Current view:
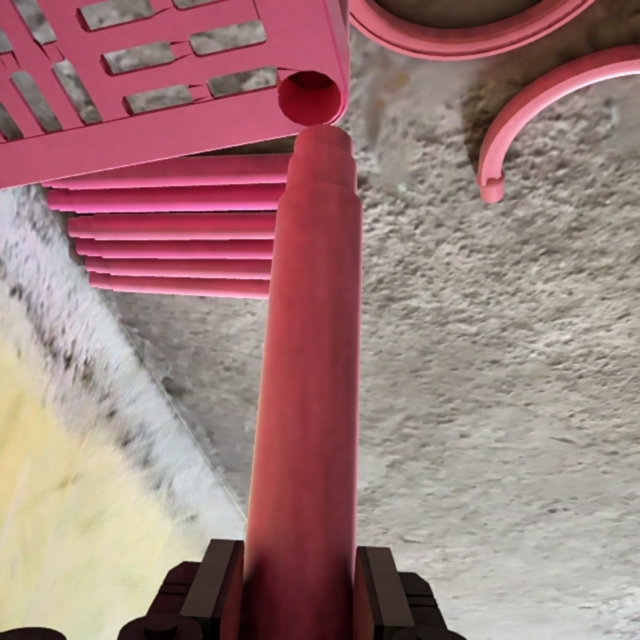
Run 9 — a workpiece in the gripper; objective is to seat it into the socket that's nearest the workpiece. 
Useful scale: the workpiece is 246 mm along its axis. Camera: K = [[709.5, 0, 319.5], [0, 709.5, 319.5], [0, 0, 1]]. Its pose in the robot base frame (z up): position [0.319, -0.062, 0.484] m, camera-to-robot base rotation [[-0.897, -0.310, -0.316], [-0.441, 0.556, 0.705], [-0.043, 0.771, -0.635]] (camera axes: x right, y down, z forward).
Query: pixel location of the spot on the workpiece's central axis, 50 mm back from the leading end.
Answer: [316, 283]
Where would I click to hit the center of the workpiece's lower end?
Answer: [324, 145]
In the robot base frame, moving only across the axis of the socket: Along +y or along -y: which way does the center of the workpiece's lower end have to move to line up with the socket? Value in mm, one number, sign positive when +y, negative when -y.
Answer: 4.8
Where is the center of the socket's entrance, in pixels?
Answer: [309, 98]
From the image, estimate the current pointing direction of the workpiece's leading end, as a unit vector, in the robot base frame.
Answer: [0.07, -0.15, -0.99]
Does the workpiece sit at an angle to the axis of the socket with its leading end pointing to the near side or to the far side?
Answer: Near side
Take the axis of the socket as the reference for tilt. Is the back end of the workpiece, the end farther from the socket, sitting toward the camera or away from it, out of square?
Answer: Away from it
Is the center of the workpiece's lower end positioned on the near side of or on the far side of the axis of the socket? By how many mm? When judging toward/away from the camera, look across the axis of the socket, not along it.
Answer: Near side, 2.9 mm
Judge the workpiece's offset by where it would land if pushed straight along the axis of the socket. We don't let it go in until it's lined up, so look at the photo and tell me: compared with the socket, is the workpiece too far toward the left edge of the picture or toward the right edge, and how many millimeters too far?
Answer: Toward the right edge, 5.8 mm
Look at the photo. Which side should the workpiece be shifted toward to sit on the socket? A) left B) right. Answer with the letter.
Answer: A
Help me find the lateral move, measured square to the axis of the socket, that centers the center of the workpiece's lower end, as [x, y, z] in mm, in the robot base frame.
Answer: [4.3, 4.8, 0.0]
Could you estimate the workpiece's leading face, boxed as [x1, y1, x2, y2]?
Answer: [294, 124, 353, 165]
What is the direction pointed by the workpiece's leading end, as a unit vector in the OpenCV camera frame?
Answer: [0.05, -0.87, 0.49]
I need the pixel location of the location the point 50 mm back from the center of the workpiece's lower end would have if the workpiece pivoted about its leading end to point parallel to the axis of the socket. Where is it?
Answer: [316, 263]
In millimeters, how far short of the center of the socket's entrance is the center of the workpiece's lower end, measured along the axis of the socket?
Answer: 28.5 mm
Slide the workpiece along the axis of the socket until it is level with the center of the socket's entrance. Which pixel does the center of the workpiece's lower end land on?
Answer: [327, 92]
